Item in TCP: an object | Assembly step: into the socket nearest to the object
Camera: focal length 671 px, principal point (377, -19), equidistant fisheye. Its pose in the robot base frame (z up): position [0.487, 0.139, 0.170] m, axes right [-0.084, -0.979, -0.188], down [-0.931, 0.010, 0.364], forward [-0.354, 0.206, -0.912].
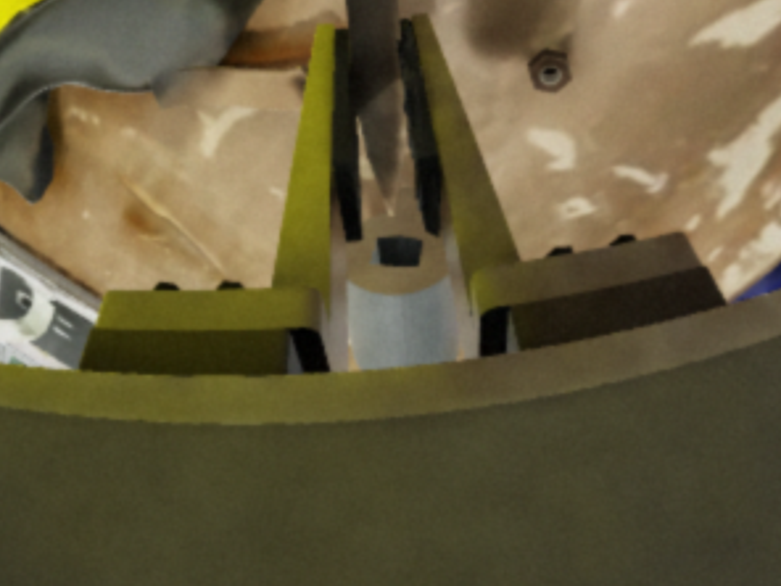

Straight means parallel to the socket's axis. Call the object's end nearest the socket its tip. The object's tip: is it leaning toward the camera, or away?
away

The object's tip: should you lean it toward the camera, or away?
toward

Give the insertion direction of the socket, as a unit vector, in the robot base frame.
[-1.00, 0.00, 0.00]

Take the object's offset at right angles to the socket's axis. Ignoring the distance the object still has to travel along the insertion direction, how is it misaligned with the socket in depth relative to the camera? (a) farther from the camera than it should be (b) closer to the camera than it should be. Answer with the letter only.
a

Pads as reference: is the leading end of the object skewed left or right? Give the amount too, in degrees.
left, 1°

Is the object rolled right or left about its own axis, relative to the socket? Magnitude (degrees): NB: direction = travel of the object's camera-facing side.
Can't tell exactly from this view: probably between 8° right and 38° right. I'd look again from closer, or from another side.

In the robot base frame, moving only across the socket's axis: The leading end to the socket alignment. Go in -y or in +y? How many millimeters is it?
-y, 1 mm

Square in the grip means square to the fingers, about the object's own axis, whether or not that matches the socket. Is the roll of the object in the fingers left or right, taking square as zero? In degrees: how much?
Hard to tell from this view: probably between 6° left and 23° right. A closer look or another angle would help.

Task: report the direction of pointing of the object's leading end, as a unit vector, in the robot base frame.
[-0.96, 0.06, -0.27]

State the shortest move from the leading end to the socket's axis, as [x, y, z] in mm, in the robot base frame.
[0.0, -1.1, 1.6]

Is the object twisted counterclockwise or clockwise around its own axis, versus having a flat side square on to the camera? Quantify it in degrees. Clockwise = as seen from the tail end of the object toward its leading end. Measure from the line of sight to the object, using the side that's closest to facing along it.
Can't tell exactly from this view: probably between 6° clockwise and 23° counterclockwise. I'd look again from closer, or from another side.
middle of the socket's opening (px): (397, 250)
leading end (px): (390, 203)
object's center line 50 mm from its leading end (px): (378, 76)
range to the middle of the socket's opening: 19.8 cm
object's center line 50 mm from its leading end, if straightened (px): (374, 42)
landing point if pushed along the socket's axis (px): (394, 246)
